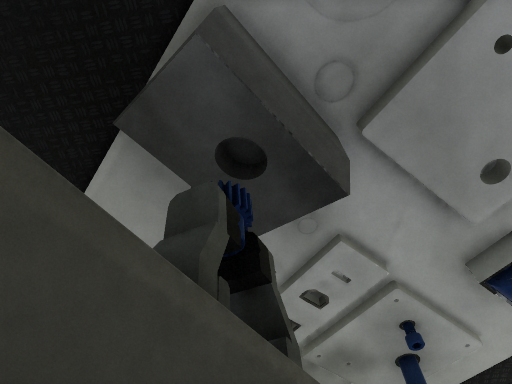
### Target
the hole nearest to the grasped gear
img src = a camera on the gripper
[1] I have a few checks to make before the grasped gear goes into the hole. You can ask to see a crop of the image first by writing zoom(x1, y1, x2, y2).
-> zoom(130, 80, 300, 250)
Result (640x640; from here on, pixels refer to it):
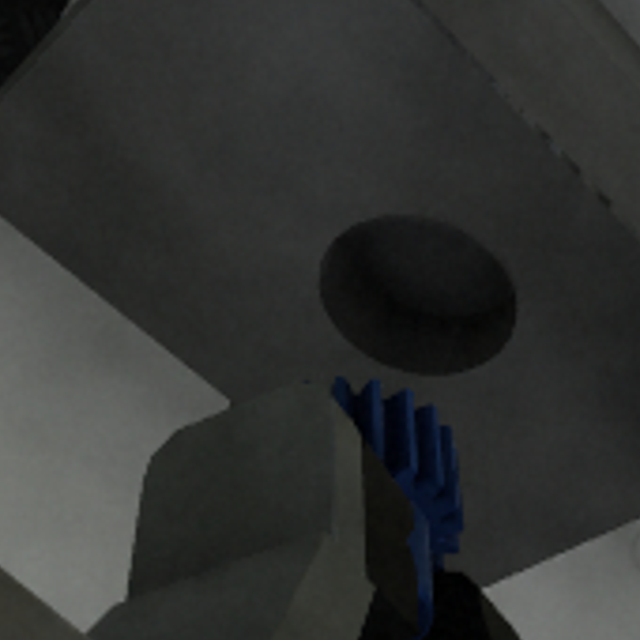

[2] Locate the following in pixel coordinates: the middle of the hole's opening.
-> [416, 299]

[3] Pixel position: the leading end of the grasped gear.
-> [346, 455]

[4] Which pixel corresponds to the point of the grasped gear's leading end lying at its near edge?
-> [371, 378]

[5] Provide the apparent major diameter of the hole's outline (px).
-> 203

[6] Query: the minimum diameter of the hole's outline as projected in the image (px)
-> 152

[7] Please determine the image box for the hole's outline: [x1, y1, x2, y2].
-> [319, 215, 516, 375]

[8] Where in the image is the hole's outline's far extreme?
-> [392, 368]

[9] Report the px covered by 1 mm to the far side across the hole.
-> 6.2

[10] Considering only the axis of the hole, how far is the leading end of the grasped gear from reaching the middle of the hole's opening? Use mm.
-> 33 mm

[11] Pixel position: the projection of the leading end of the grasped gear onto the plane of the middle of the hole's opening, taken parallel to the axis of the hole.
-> [417, 260]

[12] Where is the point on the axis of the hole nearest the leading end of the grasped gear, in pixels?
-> [347, 495]

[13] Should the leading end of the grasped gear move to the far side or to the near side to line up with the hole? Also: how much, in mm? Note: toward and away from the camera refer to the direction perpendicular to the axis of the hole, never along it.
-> 6 mm to the far side

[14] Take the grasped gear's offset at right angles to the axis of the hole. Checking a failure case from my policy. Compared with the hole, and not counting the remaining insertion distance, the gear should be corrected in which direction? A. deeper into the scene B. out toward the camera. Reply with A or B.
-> A

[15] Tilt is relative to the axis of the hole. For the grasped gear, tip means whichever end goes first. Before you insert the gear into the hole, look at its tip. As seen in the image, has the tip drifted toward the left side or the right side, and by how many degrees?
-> The left side, 15 degrees
